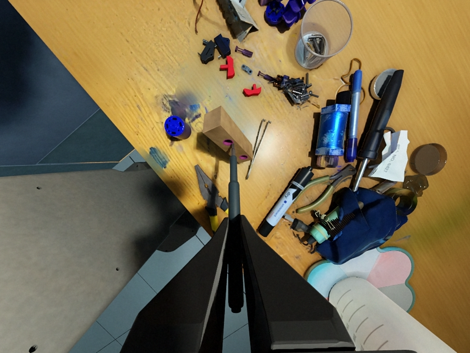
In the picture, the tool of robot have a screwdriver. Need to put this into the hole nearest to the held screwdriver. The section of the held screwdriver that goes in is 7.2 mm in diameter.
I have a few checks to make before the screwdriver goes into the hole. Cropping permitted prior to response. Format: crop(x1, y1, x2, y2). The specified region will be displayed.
crop(190, 120, 290, 220)
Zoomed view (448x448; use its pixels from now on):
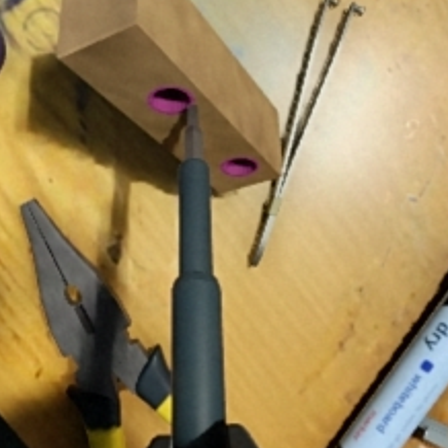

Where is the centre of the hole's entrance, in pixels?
[170, 100]

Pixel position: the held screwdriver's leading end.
[192, 105]

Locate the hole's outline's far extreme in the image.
[171, 112]

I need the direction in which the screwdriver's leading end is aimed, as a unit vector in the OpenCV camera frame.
[-0.02, -0.90, 0.44]

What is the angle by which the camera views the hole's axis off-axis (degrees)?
54°

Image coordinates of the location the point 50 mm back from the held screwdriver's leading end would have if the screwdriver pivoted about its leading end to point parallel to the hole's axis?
[194, 305]

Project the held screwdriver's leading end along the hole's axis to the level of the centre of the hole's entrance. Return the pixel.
[192, 100]

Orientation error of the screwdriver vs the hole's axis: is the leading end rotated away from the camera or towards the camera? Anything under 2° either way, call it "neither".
Away

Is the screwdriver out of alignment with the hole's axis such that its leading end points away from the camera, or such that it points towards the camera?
Away

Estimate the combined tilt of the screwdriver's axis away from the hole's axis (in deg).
4°
